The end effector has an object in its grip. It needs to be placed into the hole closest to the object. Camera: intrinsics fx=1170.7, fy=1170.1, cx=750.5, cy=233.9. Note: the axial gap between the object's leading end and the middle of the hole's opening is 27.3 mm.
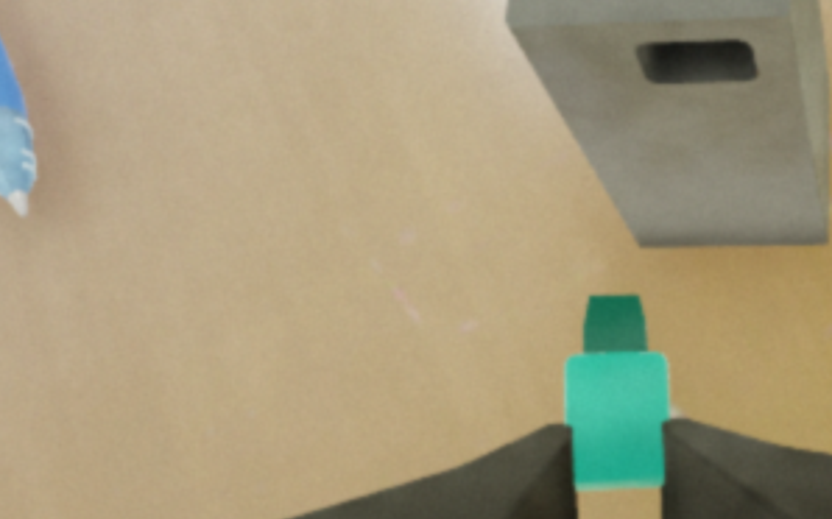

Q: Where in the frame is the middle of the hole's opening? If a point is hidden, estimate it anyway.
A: [697, 62]
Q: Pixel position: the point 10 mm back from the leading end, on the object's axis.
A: [616, 391]
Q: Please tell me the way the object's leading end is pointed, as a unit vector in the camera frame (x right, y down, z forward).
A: [-0.07, -0.93, 0.37]
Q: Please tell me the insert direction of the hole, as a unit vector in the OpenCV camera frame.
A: [0.03, -0.93, 0.36]
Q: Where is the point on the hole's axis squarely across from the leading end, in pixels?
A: [685, 294]
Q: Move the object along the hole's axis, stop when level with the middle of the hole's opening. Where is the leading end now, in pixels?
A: [631, 69]
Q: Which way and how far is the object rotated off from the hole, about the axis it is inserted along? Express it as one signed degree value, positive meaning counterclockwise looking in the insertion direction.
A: -13°
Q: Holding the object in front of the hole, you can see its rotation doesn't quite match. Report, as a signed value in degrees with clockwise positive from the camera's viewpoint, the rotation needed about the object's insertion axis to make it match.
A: -13 degrees
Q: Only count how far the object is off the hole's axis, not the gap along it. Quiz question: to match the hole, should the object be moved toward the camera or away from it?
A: Toward it
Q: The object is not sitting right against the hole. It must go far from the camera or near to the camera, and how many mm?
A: Near to the camera, by 2.6 mm.
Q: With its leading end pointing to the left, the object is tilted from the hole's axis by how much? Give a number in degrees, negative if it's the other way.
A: 6
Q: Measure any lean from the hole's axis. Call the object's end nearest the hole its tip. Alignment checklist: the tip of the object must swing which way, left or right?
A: right
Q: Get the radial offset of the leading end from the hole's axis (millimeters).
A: 7.8
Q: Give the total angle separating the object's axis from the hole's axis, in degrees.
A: 6
